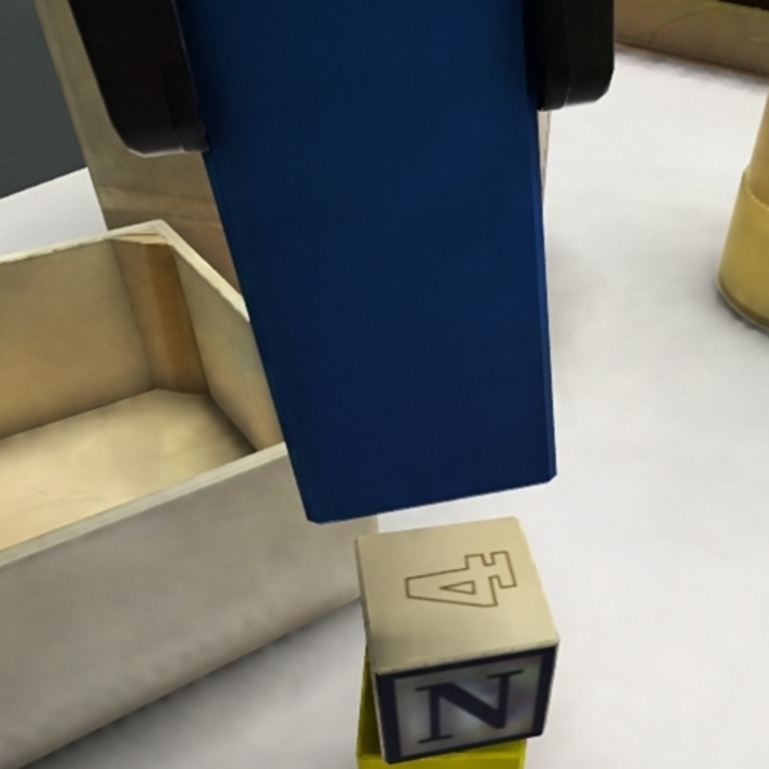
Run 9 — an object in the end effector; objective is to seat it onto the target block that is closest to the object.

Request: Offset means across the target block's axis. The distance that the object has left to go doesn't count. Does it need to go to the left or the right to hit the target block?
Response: right
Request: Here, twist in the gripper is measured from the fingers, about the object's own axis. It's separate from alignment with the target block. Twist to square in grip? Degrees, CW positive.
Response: -2.9°
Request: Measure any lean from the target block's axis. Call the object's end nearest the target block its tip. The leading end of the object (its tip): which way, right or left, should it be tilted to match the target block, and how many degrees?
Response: Left, 6.9°
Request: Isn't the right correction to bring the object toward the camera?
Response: No
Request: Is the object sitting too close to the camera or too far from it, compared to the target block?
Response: Too close
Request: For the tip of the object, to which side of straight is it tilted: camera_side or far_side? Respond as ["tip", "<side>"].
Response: ["tip", "camera_side"]
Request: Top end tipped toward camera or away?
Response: away
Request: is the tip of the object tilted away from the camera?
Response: no
